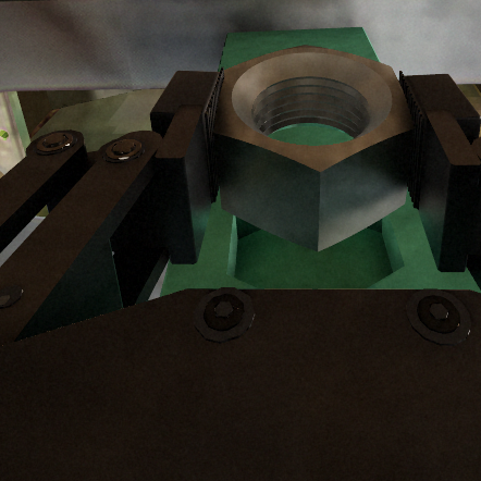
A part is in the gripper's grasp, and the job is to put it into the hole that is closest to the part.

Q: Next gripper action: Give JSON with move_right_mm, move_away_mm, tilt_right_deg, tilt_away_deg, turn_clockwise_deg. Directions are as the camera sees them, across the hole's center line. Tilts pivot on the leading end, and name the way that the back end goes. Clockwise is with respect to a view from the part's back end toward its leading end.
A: {"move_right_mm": 0.2, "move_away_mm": 8.8, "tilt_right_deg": -2, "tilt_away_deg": 7, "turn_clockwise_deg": 0}
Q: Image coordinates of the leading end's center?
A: (309, 171)
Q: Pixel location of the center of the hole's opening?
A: (312, 232)
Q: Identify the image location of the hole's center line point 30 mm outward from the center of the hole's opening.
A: (309, 121)
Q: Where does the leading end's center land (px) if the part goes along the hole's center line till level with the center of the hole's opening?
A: (312, 262)
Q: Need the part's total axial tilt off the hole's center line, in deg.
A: 7
